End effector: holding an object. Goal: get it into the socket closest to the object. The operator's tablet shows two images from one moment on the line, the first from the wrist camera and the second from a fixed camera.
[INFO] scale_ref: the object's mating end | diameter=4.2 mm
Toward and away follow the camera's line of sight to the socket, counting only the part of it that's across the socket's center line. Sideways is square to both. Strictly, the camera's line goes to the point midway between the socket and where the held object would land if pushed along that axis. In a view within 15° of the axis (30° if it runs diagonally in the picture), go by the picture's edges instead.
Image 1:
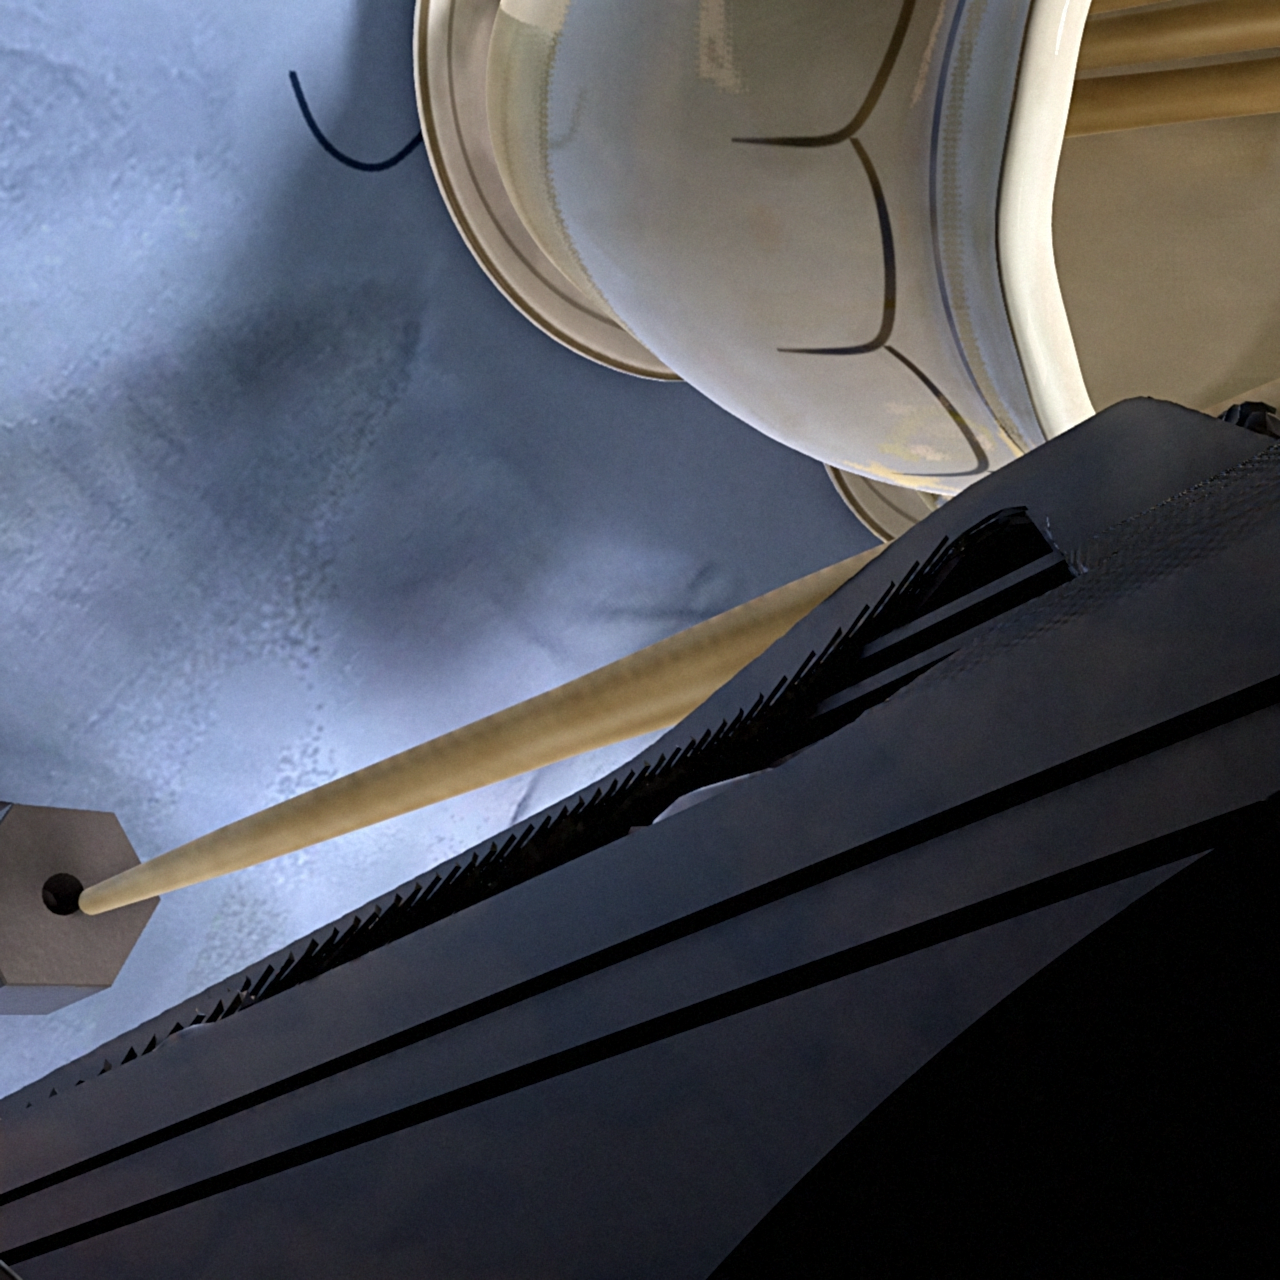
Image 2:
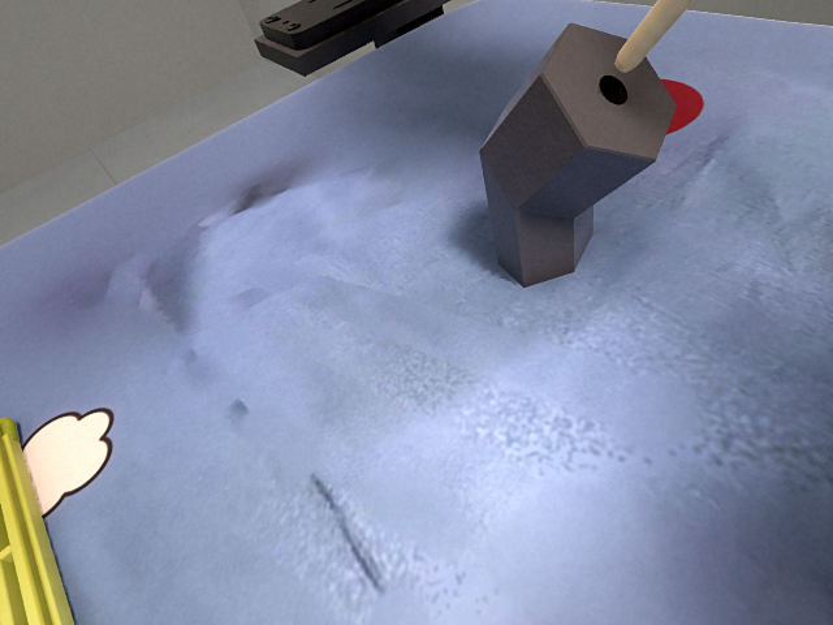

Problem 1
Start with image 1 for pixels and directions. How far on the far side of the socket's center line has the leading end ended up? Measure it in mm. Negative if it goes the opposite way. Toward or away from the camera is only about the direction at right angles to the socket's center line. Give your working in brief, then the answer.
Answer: Image 1: leading end at (88, 902), socket at (63, 894)
Image 2: leading end at (621, 66), socket at (613, 90)
Let g be the gap along the axis, d the offset away from image 1's camera, and s the offset downward in image 1
s ≈ 2.9 mm
In image 1 it looks 2.4 mm out along the axis: 0.42 g + 0.91 d - 0.01 s = 2.4
In image 2 it looks 3.4 mm out along the axis: 0.82 g - 0.4 d - 0.41 s = 3.4
Solving: g = 5.6 mm, d = 0.1 mm
Answer: 0.1
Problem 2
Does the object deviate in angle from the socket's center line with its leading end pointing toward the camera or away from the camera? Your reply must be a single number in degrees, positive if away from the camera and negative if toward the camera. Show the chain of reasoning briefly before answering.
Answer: If it were straight, the object would be seen about 26° from end-on
It's seen about 21° from end-on
Its tail end leans 26 - 21 = 5° toward the camera, so its leading end points away from the camera
Answer: 5
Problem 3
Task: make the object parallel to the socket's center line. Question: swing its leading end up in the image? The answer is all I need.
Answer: no
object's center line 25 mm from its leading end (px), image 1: (154, 877)
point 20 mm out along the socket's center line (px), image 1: (119, 862)
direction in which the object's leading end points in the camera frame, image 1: [-0.63, 0.26, 0.73]
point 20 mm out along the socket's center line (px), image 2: (705, 0)
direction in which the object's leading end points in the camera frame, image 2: [-0.27, 0.33, 0.91]
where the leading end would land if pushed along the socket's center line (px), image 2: (600, 87)
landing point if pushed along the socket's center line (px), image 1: (73, 910)
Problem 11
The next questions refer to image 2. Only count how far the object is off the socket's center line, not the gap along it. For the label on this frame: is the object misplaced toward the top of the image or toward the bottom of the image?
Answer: Top
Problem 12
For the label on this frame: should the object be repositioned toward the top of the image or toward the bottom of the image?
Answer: Bottom
